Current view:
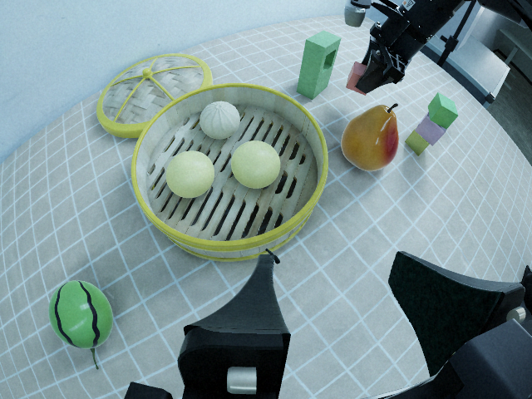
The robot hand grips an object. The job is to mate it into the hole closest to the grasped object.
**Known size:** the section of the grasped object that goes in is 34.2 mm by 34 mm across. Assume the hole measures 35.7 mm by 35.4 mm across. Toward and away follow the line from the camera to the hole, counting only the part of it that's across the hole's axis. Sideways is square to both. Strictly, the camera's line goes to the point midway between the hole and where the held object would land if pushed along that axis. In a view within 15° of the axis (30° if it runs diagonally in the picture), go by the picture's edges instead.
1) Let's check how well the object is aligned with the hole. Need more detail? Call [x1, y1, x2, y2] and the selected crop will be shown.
[300, 40, 400, 140]
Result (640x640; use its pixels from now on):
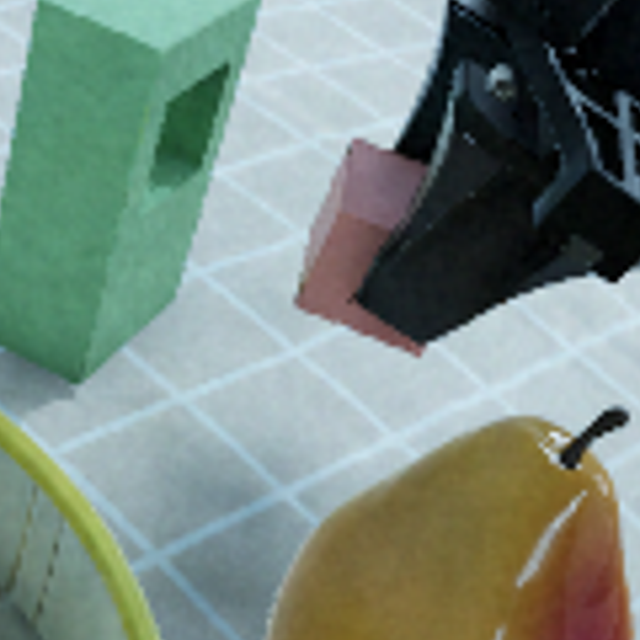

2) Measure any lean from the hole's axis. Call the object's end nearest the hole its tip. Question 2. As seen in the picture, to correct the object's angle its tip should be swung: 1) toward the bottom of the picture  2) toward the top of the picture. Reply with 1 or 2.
2

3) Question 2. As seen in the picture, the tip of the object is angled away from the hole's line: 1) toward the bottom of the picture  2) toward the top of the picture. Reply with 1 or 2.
1

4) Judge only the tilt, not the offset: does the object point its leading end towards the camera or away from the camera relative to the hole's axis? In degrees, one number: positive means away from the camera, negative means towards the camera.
-18

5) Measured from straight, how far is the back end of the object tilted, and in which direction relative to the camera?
18°, away from the camera

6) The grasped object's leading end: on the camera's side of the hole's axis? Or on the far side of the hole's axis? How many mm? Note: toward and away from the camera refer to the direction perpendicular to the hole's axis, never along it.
Can't tell exactly from this view: probably between 6 mm to the far side and 24 mm to the far side. I'd look again from closer, or from another side.

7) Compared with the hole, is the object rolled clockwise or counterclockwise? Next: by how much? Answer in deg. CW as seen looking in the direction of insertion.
4 deg counterclockwise

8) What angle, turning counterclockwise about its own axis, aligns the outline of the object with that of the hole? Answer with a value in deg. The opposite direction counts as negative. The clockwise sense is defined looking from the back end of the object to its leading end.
-4

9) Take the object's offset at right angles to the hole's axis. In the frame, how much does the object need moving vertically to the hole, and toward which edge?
3 mm, toward the top edge
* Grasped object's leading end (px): (322, 220)
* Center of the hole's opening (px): (185, 137)
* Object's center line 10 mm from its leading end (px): (360, 235)
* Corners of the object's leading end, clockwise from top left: (352, 133), (339, 208), (291, 307), (308, 229)
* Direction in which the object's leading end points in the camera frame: [-0.94, -0.34, 0.04]
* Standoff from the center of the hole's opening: 38 mm
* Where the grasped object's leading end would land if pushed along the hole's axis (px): (190, 152)
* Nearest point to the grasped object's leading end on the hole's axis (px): (321, 206)
